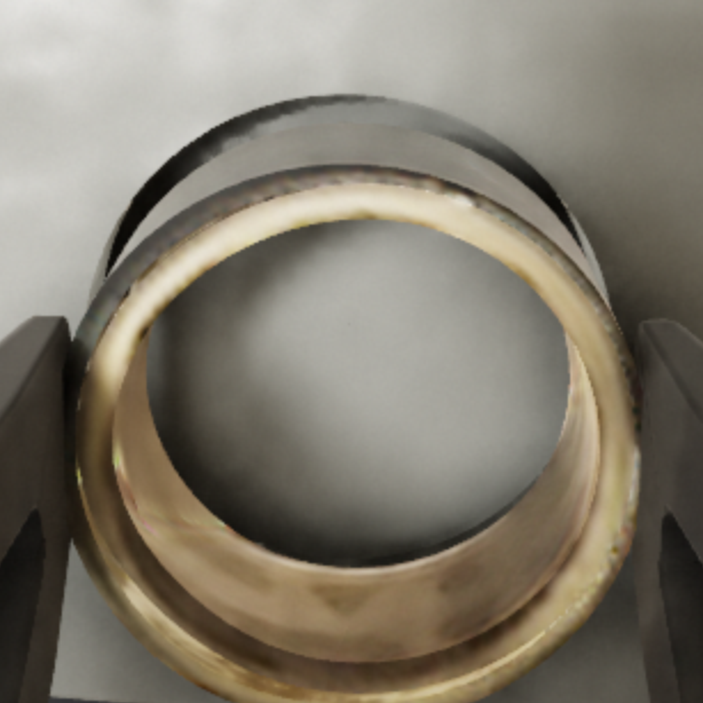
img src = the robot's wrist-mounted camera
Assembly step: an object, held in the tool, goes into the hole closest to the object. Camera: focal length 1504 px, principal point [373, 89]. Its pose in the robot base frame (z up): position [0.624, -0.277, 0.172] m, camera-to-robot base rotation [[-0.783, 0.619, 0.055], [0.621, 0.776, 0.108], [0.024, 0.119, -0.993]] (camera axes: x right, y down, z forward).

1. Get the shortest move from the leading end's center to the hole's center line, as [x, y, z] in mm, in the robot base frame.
[-0.1, -0.8, 0.0]
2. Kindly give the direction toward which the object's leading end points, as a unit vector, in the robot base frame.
[-0.04, -0.03, -1.00]
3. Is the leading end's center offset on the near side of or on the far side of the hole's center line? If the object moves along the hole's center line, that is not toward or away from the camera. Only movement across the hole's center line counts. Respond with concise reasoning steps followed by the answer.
Leading end at [355, 376], hole at [350, 355]
Gap along the axis ≈ 3.9 mm
Pushed straight in, it lands at [354, 362]
Its miss has a component of 7.8 px to the far side
Scale that way ≈ 10.9 px/mm
Offset = 7.8 / 10.9 = 0.7 mm
=> far side
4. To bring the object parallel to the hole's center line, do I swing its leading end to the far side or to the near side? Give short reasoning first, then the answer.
If it were straight, the object would be seen about 18° from end-on
It's seen about 20° from end-on
Its tail end leans 20 - 18 = 2° to the far side, so its leading end points to the near side
=> far side
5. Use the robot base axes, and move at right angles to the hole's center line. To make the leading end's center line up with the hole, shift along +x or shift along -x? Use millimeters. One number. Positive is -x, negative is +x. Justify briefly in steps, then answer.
Move right ≈ -0.4 mm, along [-0.80, 0.60, 0.00]
Move to the far side ≈ -0.7 mm, along [0.60, 0.80, 0.00]
x: -0.4 × -0.8 + -0.7 × 0.6 = -0.1 mm
=> 0.1
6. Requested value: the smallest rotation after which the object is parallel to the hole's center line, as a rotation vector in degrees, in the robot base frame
[2, -2, 0]
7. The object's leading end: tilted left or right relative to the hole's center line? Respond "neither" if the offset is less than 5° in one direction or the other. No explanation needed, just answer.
neither
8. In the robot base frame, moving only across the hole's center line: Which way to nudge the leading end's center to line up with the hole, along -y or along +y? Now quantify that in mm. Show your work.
Move right ≈ -0.4 mm, along [-0.80, 0.60, 0.00]
Move to the far side ≈ -0.7 mm, along [0.60, 0.80, 0.00]
y: -0.4 × 0.6 + -0.7 × 0.8 = -0.8 mm
=> 0.8 mm -y
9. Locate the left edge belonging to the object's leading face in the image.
[91, 385]
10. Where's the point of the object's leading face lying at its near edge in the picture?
[345, 117]
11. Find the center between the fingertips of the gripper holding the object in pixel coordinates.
[353, 378]
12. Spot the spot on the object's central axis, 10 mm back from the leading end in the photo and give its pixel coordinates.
[355, 420]
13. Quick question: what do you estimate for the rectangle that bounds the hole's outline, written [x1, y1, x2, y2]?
[83, 95, 613, 605]
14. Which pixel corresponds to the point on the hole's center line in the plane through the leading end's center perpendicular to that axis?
[350, 368]
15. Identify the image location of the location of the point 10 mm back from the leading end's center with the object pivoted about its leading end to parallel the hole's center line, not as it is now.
[356, 414]
